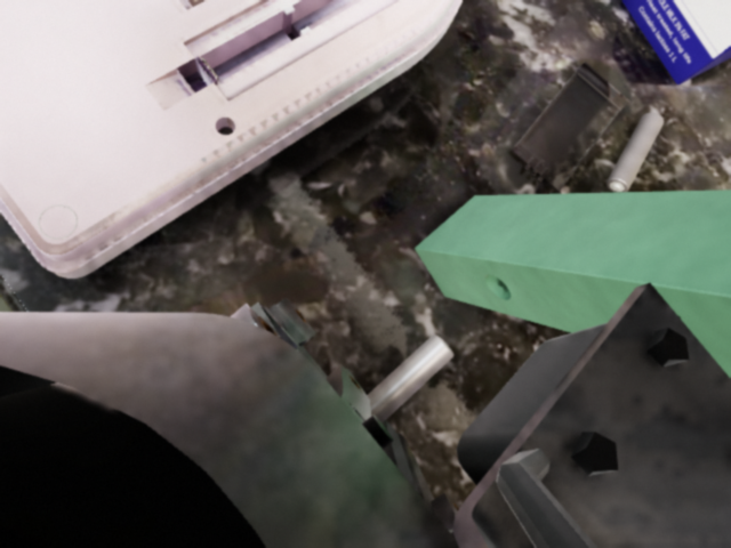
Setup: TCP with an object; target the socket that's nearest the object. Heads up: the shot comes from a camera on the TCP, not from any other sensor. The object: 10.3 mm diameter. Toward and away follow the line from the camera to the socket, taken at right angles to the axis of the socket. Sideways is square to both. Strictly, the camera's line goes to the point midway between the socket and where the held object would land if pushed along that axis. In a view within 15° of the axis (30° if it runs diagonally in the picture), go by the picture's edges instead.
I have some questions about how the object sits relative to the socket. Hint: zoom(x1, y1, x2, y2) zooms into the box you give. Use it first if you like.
zoom(360, 230, 550, 420)
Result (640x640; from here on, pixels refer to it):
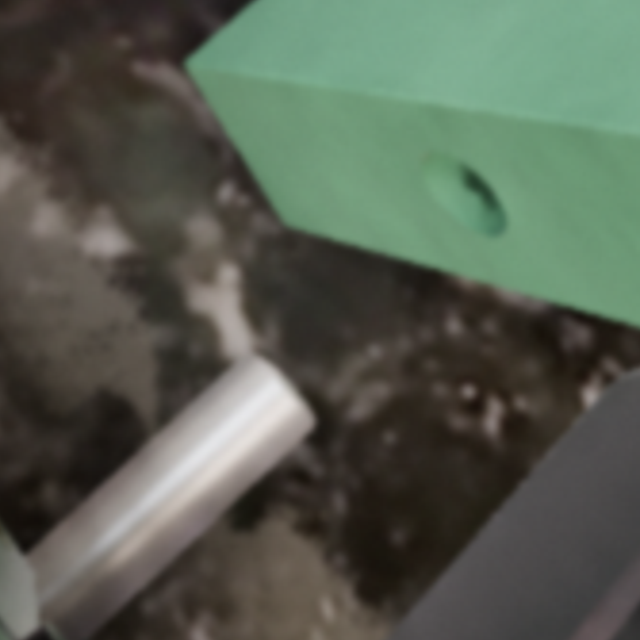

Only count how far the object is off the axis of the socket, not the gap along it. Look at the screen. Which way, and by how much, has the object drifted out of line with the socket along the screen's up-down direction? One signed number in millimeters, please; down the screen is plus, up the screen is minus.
+1.5 mm

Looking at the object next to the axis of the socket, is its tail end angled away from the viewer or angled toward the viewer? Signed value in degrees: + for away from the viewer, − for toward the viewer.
8

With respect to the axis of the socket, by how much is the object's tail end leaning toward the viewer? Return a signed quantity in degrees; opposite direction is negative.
-8

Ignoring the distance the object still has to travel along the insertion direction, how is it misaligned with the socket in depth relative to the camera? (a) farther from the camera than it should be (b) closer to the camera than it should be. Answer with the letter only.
a

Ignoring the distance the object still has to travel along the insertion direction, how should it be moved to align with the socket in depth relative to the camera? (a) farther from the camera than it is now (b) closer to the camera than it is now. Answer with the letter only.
b
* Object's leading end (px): (285, 385)
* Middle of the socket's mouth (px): (462, 194)
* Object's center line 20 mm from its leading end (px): (144, 515)
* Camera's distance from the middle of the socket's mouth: 18.1 cm
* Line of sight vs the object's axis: 82 degrees
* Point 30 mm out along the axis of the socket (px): (258, 390)
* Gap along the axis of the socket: 24.1 mm
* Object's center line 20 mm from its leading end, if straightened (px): (149, 516)
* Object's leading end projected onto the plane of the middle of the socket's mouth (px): (439, 236)
